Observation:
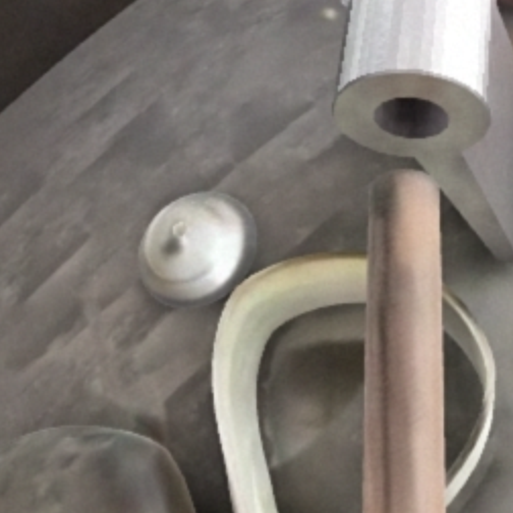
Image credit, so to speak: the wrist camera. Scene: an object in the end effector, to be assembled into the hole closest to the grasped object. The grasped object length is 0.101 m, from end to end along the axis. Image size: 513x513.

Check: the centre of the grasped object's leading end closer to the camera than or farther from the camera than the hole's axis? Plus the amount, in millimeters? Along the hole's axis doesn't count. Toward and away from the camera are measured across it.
farther, 5.7 mm
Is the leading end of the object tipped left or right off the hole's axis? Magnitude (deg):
left, 4°
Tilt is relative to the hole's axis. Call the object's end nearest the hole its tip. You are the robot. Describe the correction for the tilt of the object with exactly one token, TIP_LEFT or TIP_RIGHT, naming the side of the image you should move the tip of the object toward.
TIP_RIGHT
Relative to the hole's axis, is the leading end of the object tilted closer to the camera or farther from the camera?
farther
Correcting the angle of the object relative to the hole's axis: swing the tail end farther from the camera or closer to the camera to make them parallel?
farther
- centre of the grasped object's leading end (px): (403, 189)
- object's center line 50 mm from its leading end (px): (404, 498)
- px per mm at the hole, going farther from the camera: 3.4
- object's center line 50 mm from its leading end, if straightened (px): (376, 504)
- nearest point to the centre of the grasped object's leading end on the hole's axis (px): (406, 172)
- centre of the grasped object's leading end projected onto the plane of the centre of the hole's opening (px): (408, 137)
